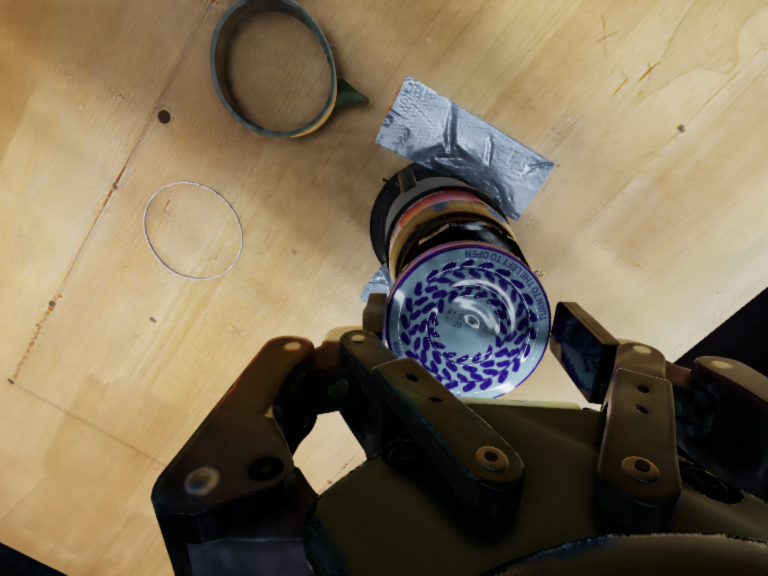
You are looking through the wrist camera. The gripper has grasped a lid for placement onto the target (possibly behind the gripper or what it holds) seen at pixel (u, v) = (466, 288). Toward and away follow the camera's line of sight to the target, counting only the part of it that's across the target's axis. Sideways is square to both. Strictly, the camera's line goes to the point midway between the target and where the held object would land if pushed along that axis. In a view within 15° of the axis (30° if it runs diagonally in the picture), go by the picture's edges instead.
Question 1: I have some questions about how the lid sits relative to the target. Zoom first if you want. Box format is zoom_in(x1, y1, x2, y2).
zoom_in(310, 110, 620, 420)
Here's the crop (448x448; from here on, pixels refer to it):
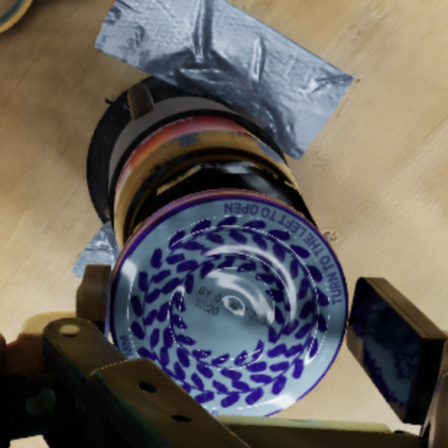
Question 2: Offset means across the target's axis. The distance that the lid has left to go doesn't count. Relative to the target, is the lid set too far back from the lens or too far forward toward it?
Too far back from the lens, 3.7 mm.
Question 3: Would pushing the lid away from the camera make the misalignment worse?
Yes
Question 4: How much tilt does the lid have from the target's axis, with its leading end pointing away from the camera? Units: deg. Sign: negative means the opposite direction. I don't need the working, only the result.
8
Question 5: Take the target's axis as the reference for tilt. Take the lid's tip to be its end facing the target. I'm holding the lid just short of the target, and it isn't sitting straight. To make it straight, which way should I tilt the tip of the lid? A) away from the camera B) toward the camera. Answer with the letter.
B
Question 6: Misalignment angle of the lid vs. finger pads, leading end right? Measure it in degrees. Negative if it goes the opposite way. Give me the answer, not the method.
0
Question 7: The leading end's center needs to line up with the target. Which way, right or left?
Right
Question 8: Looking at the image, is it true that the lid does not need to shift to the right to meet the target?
No
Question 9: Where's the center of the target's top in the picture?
(225, 258)
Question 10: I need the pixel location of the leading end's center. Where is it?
(222, 305)
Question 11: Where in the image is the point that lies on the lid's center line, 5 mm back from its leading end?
(226, 310)
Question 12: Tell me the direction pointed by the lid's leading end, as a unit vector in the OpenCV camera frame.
[0.02, -0.18, 0.98]
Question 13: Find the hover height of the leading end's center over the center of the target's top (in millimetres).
23.6
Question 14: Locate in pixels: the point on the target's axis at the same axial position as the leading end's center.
(238, 286)
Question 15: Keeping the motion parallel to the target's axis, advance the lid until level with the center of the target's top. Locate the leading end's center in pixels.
(211, 274)
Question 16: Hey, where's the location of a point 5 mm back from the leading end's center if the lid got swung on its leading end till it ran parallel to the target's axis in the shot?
(225, 313)
